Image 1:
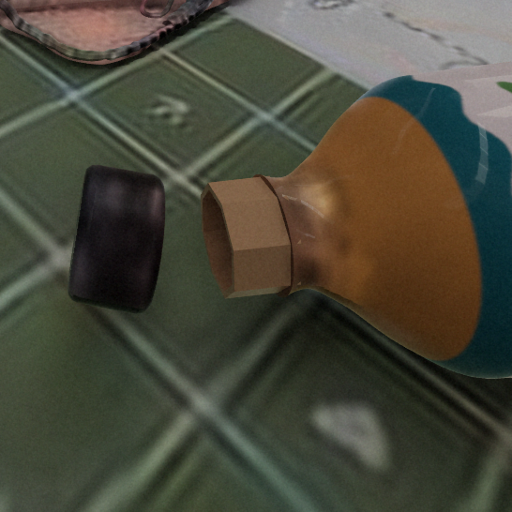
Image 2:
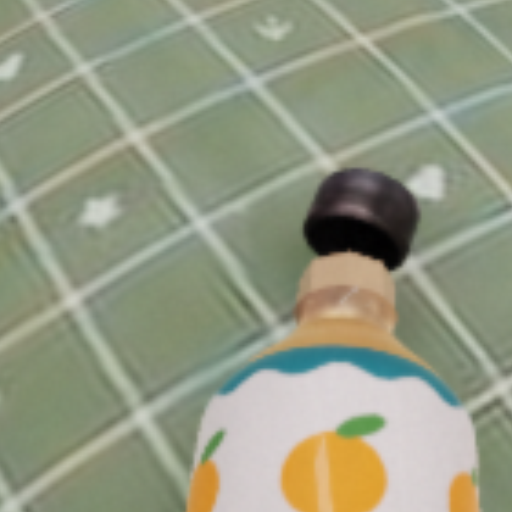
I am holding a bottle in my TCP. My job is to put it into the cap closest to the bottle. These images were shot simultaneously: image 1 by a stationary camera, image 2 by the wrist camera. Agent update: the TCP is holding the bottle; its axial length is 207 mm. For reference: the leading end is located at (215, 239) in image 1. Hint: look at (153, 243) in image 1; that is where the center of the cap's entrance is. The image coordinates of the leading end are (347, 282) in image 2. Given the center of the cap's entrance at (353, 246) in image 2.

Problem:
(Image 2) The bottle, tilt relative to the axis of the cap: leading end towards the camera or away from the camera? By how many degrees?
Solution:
Away, 11 degrees
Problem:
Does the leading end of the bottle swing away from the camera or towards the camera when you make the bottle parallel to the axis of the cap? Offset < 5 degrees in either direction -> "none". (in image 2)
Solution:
Towards
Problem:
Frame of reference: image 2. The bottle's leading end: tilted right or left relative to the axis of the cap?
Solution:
Left
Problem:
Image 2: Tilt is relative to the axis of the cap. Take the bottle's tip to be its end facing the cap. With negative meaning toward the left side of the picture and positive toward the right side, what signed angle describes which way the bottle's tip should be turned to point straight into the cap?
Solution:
+12°
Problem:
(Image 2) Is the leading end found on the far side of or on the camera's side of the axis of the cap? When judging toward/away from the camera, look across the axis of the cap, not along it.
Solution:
Camera's side
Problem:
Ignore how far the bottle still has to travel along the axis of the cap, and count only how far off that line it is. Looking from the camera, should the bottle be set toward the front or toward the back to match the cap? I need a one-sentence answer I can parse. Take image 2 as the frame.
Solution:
It should be set toward the back.
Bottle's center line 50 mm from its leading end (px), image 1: (440, 216)
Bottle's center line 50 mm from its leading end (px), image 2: (336, 451)
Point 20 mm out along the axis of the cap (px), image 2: (332, 306)
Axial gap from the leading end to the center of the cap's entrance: 13.2 mm
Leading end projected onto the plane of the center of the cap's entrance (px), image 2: (361, 243)
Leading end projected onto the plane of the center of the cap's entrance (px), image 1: (155, 228)
